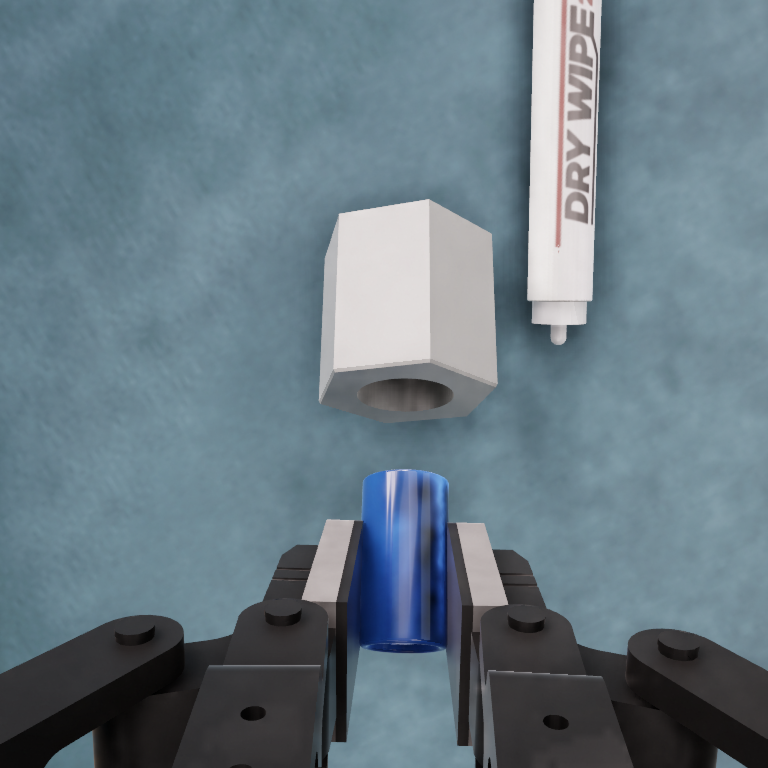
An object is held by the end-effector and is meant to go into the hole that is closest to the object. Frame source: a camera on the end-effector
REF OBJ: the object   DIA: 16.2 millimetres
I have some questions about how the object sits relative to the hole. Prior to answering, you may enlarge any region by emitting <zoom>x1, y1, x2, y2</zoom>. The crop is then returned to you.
<zoom>160, 300, 600, 740</zoom>
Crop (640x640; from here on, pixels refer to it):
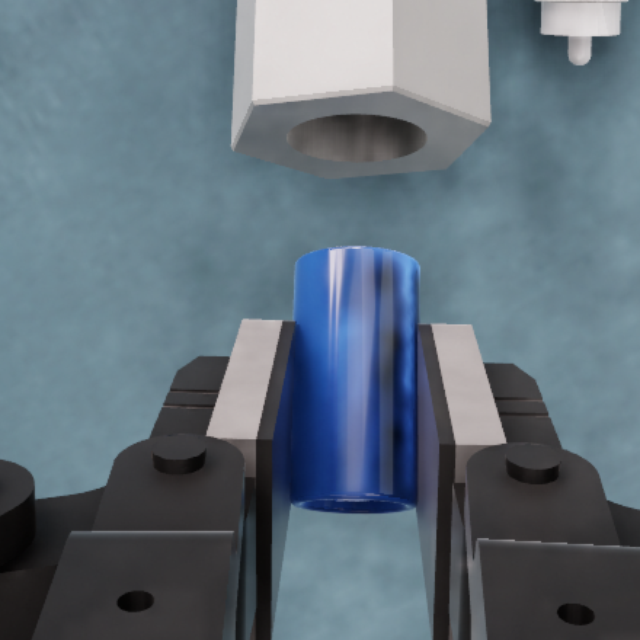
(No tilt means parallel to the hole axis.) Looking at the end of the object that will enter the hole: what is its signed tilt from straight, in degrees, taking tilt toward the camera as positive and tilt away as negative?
-4°
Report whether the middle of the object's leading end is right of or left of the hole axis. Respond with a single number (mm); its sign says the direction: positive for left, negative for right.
-0.1
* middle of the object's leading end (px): [357, 265]
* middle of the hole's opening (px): [356, 139]
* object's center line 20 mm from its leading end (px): [355, 420]
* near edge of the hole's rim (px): [356, 114]
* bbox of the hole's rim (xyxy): [286, 114, 427, 162]
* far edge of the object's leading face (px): [357, 283]
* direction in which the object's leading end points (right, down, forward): [0.02, -0.91, 0.41]
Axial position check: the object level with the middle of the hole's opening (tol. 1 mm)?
no
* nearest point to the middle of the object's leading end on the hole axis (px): [356, 264]
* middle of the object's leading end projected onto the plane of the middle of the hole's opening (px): [357, 140]
